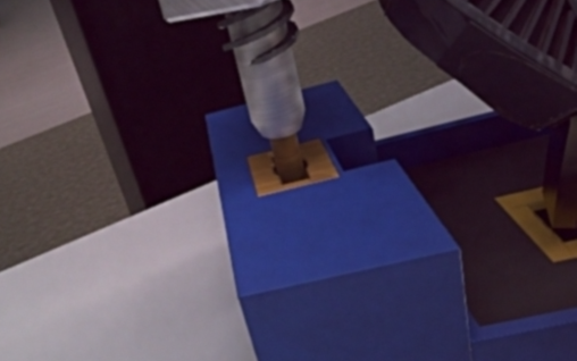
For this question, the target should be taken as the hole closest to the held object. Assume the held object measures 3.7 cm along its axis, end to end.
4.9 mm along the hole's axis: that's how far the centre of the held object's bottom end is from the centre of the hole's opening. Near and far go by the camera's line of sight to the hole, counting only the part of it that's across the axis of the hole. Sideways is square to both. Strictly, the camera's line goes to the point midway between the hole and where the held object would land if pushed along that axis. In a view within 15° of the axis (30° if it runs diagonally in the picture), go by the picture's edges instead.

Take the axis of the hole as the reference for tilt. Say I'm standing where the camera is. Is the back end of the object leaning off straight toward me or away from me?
Toward

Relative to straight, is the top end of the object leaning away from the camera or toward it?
It leans 8 degrees toward the camera.

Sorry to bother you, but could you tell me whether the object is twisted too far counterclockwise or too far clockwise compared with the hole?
Clockwise

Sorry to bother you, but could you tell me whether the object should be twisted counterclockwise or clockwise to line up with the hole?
Counterclockwise

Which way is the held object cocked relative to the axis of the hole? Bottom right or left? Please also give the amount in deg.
Left, 4 deg

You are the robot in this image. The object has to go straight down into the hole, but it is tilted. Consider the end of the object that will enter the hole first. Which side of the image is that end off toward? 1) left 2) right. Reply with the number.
1

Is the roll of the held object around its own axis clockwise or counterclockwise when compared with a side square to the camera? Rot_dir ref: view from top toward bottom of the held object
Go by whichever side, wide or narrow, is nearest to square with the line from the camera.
Counterclockwise

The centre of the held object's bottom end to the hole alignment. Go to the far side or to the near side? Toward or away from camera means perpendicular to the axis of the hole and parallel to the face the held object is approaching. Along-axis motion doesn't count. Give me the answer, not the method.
Far side

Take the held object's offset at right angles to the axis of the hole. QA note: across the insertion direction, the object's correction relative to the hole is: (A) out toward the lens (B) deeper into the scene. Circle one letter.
B

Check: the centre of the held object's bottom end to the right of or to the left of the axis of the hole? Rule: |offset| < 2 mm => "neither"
neither

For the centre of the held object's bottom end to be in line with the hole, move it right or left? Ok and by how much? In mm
Right, 1 mm

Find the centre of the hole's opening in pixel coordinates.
(561, 218)

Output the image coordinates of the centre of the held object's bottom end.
(558, 209)

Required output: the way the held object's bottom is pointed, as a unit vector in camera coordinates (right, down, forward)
[0.30, 0.78, 0.55]

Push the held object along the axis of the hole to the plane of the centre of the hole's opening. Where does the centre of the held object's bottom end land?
(558, 226)

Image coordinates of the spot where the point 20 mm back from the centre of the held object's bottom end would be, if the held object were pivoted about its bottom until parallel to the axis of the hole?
(556, 134)

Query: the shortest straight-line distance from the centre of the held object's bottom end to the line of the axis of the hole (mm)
3 mm
